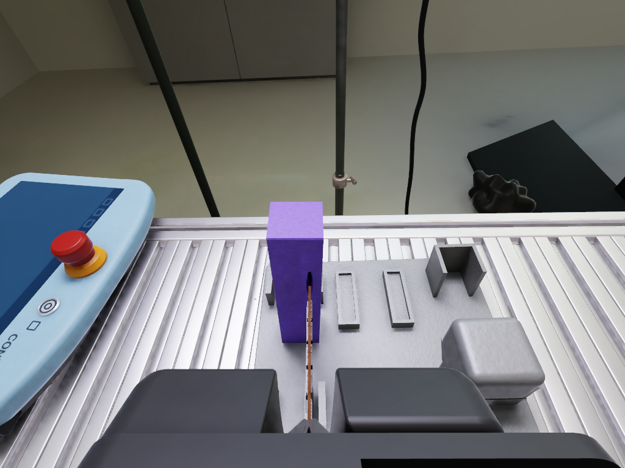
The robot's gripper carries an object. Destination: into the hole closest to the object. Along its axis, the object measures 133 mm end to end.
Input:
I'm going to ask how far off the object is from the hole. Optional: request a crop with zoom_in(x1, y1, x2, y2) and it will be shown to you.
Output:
zoom_in(180, 170, 430, 420)
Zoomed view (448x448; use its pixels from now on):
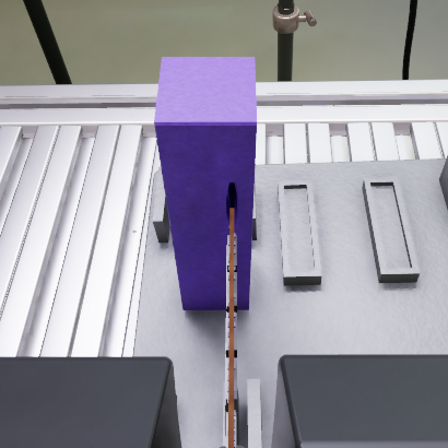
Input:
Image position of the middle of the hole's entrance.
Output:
(231, 207)
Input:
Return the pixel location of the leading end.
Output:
(232, 232)
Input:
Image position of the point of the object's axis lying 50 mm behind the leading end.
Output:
(231, 381)
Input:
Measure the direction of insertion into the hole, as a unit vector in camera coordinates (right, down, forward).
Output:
[0.00, -0.74, 0.67]
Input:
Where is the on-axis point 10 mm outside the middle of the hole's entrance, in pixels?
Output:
(231, 230)
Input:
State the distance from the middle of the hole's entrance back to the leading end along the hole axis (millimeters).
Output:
12.9 mm
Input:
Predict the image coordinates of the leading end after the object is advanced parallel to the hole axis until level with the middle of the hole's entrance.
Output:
(232, 201)
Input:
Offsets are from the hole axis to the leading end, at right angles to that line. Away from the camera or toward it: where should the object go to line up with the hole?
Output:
Away from it
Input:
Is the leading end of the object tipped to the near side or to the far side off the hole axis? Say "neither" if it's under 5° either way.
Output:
neither
